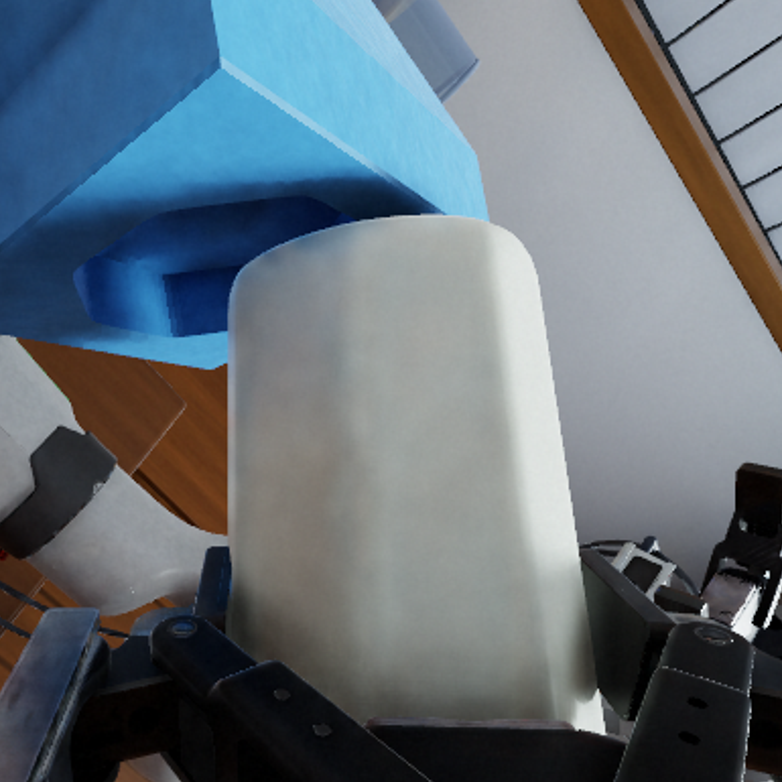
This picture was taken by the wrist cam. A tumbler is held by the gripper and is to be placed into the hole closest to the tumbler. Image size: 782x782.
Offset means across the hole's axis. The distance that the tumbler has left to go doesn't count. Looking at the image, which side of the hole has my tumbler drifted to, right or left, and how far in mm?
Right, 33.7 mm
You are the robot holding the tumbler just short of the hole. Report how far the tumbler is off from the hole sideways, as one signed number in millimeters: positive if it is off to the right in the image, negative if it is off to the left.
+33.7 mm
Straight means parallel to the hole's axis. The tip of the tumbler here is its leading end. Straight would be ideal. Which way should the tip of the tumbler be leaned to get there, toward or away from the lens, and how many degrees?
Away from the lens, 5°
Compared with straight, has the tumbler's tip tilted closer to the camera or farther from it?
Closer to the camera.
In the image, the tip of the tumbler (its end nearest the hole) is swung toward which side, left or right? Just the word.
right
